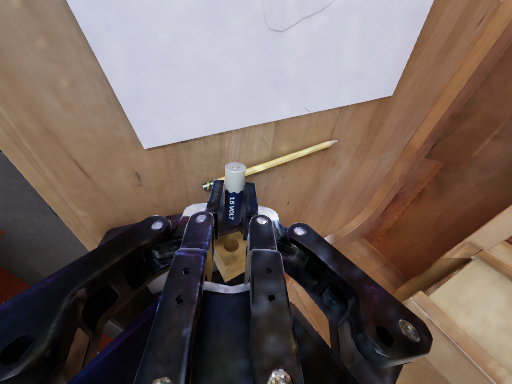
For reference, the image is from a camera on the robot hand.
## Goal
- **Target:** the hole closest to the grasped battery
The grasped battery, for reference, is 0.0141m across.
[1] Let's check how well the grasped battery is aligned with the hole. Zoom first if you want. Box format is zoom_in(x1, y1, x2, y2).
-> zoom_in(170, 150, 300, 280)
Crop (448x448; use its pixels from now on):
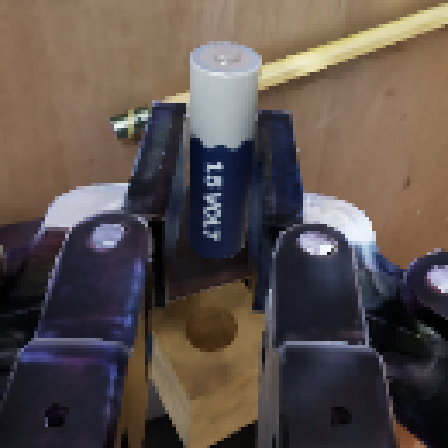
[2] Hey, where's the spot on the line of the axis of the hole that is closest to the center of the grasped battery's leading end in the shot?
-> (215, 234)
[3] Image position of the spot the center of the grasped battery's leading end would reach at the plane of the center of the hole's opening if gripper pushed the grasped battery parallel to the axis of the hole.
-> (212, 332)
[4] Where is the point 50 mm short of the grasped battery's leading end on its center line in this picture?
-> (226, 54)
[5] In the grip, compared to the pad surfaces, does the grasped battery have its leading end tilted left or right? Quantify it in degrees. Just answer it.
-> right, 1 degree
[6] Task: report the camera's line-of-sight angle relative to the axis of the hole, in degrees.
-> 35 degrees
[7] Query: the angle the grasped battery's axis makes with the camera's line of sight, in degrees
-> 46 degrees
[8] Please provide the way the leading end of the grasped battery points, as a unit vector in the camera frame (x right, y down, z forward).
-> [-0.11, 0.81, 0.57]
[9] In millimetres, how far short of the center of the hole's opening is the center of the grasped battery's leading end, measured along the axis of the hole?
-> 38 mm
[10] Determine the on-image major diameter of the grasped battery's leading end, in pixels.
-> 58 px
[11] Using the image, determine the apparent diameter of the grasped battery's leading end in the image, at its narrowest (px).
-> 41 px
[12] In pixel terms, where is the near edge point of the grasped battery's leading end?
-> (215, 260)
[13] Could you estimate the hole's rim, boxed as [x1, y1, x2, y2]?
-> [184, 306, 237, 351]
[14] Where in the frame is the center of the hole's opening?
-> (211, 328)
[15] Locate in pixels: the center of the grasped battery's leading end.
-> (216, 238)
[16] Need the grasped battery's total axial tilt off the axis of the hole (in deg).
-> 2 degrees
